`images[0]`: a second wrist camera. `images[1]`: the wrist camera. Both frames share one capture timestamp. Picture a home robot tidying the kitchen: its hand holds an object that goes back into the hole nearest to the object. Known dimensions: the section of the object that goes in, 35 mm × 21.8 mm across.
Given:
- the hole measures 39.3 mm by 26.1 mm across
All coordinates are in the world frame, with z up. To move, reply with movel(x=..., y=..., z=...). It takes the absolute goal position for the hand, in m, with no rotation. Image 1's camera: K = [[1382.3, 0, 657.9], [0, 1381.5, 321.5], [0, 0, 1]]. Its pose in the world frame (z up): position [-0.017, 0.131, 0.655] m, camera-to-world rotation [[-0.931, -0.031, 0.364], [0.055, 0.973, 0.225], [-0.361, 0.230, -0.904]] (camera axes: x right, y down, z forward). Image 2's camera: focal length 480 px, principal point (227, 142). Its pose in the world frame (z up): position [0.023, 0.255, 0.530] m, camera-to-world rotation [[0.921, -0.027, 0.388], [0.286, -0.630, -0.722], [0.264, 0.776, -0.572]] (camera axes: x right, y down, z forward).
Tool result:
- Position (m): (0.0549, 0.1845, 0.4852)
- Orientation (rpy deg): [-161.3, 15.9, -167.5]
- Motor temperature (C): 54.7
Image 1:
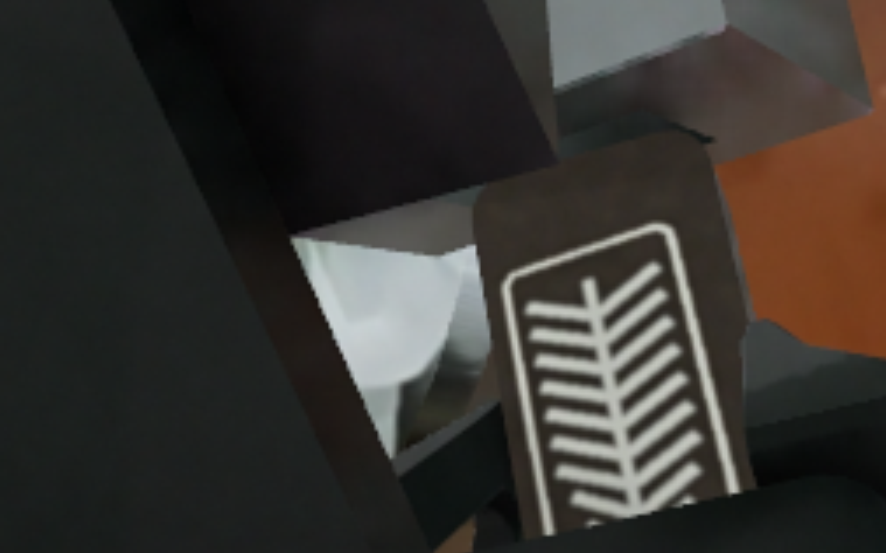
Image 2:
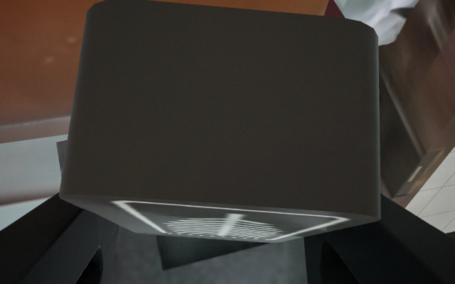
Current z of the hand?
0.4852 m
